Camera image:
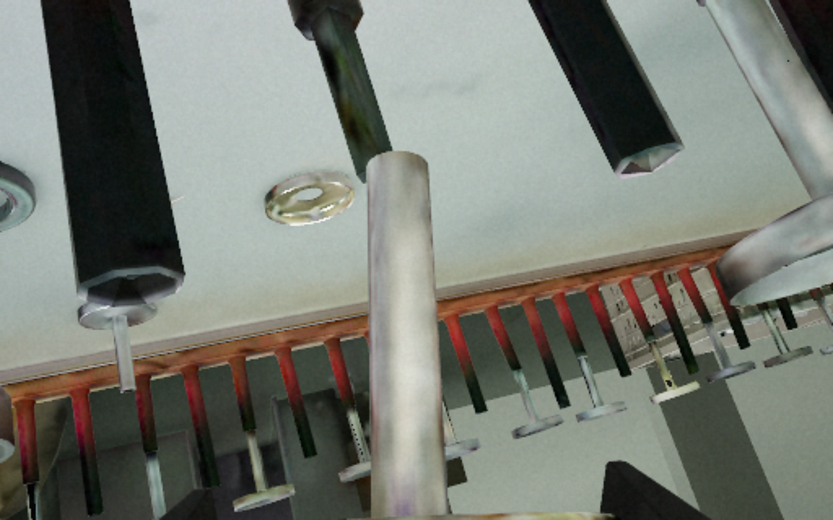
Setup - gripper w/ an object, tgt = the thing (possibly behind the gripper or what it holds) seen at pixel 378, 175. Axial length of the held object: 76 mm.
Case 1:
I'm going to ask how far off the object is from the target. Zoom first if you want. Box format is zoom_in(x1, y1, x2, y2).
zoom_in(300, 90, 520, 310)
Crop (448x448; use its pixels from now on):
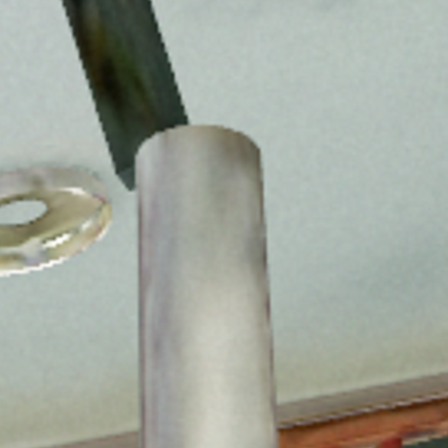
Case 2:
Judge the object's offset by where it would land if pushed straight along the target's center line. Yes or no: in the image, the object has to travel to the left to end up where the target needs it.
Yes
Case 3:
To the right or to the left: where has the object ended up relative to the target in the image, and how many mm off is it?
To the right, 4.1 mm
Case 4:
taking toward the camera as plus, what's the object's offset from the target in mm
+5.7 mm
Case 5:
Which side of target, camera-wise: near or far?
Near.
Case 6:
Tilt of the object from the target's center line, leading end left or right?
right
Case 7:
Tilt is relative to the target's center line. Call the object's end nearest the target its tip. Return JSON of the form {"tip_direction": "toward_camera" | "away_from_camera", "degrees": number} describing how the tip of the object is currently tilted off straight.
{"tip_direction": "away_from_camera", "degrees": 6.2}
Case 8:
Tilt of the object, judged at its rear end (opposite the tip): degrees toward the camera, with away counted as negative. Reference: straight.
6.2°
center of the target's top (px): (160, 174)
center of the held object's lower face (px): (198, 159)
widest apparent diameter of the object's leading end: 125 px
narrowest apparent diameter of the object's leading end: 67 px
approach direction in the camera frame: [-0.26, -0.91, 0.31]
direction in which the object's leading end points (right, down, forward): [-0.04, -0.91, 0.41]
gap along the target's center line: 2.4 mm
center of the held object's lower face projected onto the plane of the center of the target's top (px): (192, 138)
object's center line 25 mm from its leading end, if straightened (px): (266, 393)
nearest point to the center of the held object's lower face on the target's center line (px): (166, 194)
